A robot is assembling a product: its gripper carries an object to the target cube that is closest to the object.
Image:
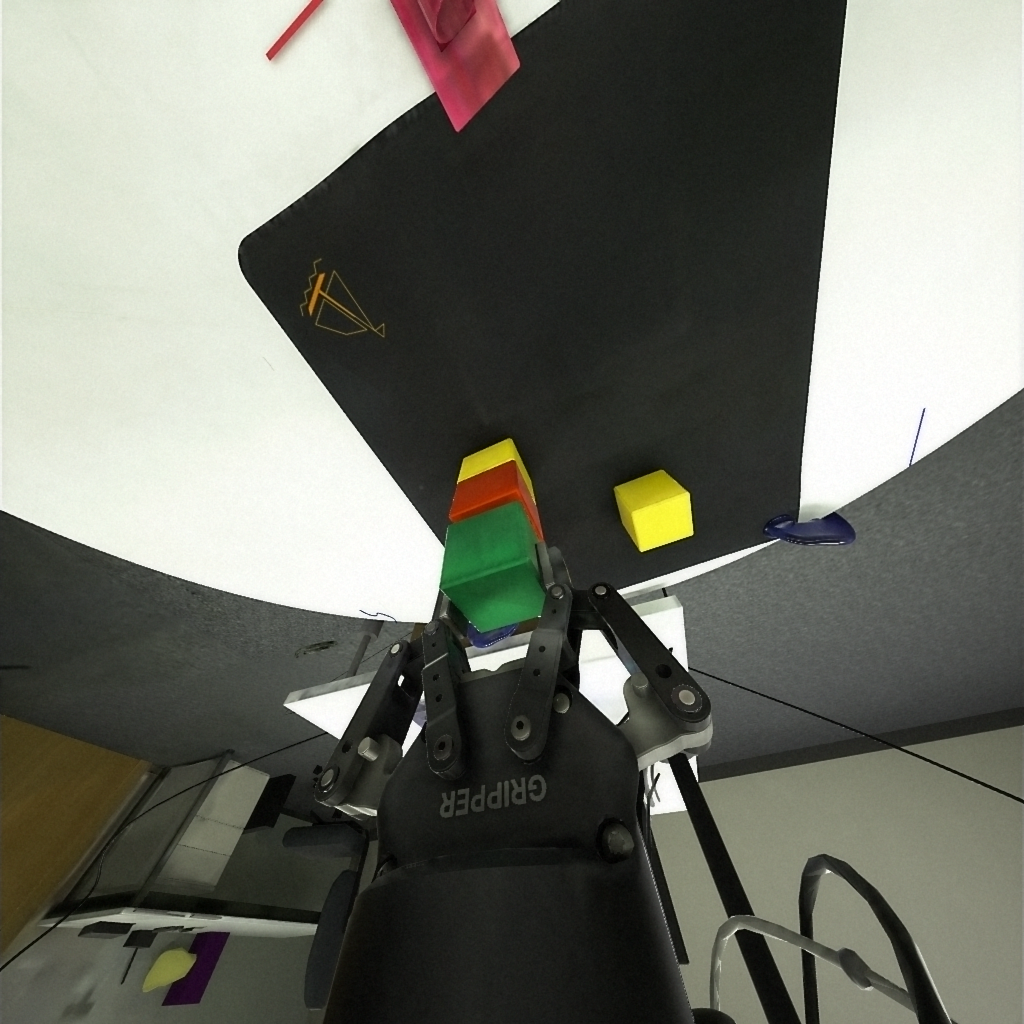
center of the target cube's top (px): (498, 531)
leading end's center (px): (497, 537)
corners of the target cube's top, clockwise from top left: (448, 516), (517, 489), (544, 545), (481, 567)
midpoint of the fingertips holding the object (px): (502, 562)
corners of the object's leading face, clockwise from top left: (446, 524), (519, 498), (543, 550), (480, 570)
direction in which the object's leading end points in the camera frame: [-0.07, -0.61, 0.79]
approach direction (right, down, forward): [-0.04, -0.53, 0.84]
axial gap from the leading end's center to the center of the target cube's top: 3.1 mm
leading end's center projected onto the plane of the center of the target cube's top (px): (497, 535)
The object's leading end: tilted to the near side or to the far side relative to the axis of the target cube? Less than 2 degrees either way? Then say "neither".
near side
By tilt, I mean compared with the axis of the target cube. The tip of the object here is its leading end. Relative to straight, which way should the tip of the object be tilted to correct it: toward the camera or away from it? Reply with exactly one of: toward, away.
away
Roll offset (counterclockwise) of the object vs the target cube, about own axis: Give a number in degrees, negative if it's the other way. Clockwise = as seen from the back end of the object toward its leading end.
-1
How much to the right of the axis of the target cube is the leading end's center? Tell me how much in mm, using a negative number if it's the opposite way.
-0.1
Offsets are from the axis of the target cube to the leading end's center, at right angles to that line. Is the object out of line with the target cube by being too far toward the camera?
No
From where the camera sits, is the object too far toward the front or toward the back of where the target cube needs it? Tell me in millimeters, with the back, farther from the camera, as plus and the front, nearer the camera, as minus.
+2.9 mm
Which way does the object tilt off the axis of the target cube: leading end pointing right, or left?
left
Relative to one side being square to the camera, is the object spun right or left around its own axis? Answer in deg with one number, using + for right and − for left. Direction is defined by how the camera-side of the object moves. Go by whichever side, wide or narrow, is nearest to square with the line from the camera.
-21
